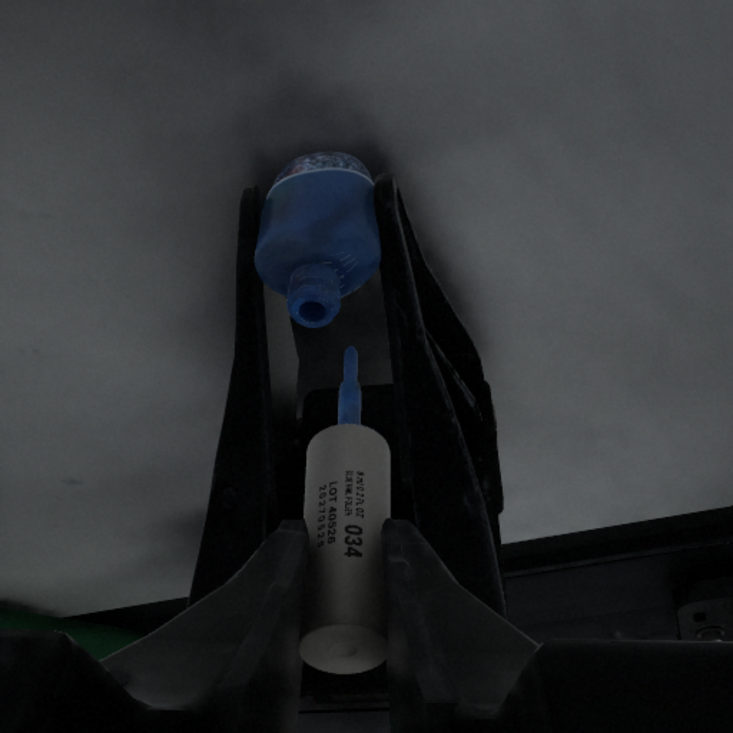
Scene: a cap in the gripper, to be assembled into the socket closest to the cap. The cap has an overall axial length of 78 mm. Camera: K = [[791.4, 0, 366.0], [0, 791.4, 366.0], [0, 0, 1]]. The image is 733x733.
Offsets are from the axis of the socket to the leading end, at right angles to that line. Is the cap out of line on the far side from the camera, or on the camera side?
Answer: On the far side from the camera, 5.5 mm.
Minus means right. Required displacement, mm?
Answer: 9.4 mm
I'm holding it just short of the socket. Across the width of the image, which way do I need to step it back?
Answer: To the left.
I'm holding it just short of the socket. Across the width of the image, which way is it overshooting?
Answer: To the right.
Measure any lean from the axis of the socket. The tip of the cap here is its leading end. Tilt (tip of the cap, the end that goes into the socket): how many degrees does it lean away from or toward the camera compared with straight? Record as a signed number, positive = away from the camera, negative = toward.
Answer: 8°
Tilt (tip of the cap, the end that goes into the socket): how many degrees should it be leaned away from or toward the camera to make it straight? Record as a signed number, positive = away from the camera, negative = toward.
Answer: -8°
